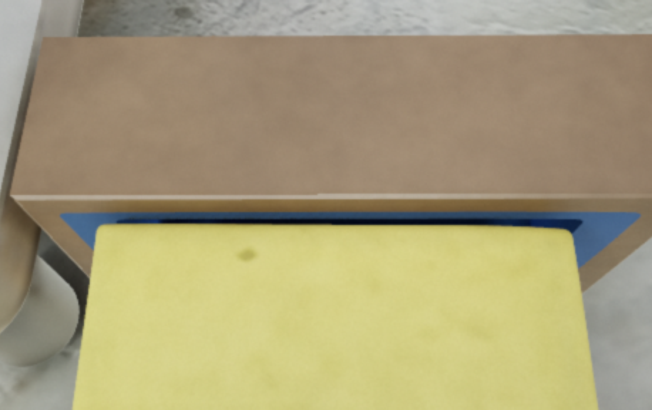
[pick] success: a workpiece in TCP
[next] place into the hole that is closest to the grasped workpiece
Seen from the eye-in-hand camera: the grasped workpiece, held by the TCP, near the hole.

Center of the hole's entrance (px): (346, 247)
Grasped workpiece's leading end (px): (331, 246)
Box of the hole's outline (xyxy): [115, 218, 587, 270]
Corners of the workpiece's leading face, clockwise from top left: (97, 221), (572, 221), (530, 267), (134, 266)
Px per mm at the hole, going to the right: 5.9
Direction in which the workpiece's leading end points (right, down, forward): [0.01, -0.92, 0.40]
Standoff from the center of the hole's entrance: 2 mm
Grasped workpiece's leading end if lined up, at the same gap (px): (346, 259)
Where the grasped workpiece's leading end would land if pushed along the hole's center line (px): (331, 233)
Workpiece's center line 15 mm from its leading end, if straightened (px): (333, 339)

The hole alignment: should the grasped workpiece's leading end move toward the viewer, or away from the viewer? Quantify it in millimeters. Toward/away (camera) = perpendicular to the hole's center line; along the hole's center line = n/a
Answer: 6 mm away

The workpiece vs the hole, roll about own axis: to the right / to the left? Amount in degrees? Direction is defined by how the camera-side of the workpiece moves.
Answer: 0°

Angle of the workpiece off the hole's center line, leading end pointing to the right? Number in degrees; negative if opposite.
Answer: 0

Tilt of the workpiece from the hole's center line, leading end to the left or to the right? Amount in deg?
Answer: 0°

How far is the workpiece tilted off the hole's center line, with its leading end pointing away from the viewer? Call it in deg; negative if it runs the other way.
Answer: -1
